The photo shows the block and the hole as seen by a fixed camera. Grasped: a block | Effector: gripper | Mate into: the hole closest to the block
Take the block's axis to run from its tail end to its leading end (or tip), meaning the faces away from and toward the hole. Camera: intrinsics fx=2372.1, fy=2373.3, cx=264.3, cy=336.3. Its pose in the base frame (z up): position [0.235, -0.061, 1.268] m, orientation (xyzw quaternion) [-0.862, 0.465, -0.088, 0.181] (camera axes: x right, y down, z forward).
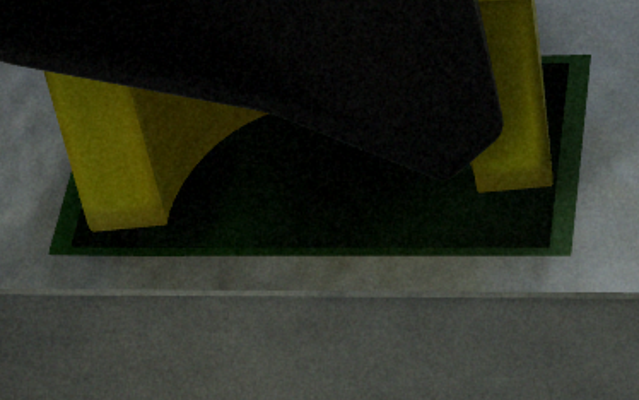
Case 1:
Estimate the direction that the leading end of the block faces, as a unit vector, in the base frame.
[-0.18, -0.28, -0.94]
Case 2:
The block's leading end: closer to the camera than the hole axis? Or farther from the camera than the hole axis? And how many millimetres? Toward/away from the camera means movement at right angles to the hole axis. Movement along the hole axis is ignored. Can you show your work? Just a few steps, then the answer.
Leading end at [319, 130], hole at [322, 154]
Gap along the axis ≈ 2.6 mm
Pushed straight in, it lands at [321, 143]
Its miss has a component of 10.4 px farther from the camera
Scale that way ≈ 5.2 px/mm
Offset = 10.4 / 5.2 = 2.0 mm
Answer: 2.0 mm farther
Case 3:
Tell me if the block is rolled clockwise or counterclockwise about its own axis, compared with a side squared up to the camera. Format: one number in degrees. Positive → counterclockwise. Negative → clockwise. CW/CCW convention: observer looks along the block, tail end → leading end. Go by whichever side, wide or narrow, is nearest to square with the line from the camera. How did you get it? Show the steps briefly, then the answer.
Across its leading end, its midline runs from [98, 153] to [545, 106]
Square to the camera, that would run from [98, 174] to [541, 86]
So it's rolled about 7° clockwise
Answer: -7
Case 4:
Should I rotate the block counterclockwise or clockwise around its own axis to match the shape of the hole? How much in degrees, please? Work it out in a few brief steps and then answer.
Across its leading end, its midline runs from [98, 153] to [545, 106]
Matched to the hole, that would run from [102, 130] to [545, 130]
So it's rolled about 9° counterclockwise
Answer: 9° clockwise
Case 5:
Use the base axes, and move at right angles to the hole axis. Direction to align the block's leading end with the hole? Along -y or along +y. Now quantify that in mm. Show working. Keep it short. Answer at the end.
Move right ≈ -0.3 mm, along [0.69, -0.71, 0.11]
Move farther from the camera ≈ -2.0 mm, along [0.71, 0.64, -0.31]
y: -0.3 × -0.71 + -2.0 × 0.64 = -1.1 mm
Answer: 1.1 mm -y
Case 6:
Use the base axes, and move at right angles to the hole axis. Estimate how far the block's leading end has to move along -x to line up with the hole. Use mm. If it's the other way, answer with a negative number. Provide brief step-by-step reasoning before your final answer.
Move right ≈ -0.3 mm, along [0.69, -0.71, 0.11]
Move farther from the camera ≈ -2.0 mm, along [0.71, 0.64, -0.31]
x: -0.3 × 0.69 + -2.0 × 0.71 = -1.6 mm
Answer: +1.6
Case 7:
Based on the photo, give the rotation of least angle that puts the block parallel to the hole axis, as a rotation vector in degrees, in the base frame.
[0, -1, 0]
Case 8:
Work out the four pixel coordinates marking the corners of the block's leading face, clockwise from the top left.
[104, 78], [538, 30], [553, 188], [92, 234]
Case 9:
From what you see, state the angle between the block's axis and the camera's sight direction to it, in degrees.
46
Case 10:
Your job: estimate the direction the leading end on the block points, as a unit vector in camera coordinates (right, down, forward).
[0.16, 0.65, 0.74]
